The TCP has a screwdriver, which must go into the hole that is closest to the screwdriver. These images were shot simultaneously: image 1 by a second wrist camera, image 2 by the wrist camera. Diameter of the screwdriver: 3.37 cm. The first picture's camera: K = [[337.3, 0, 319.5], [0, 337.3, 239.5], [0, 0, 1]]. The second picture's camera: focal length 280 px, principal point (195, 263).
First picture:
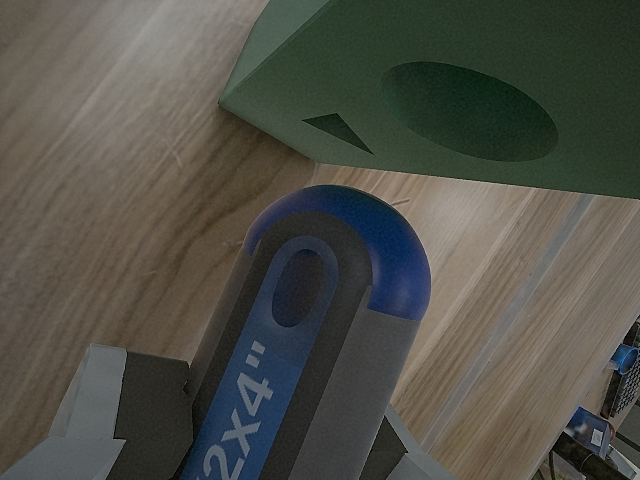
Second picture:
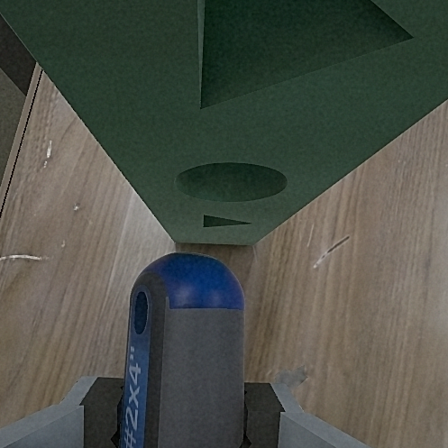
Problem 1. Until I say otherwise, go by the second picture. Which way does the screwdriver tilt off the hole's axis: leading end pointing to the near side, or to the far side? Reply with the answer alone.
Far side
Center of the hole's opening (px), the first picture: (458, 119)
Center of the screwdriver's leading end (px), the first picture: (364, 198)
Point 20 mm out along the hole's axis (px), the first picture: (411, 212)
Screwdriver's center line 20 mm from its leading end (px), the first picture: (322, 300)
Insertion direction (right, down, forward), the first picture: [0.44, -0.90, -0.05]
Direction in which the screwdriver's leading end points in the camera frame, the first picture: [0.39, -0.92, 0.04]
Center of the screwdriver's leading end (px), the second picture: (189, 255)
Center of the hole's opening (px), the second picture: (229, 186)
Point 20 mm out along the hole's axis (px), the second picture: (227, 249)
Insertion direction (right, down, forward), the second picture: [0.04, -1.00, 0.06]
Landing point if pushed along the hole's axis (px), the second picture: (193, 184)
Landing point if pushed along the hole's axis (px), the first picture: (420, 85)
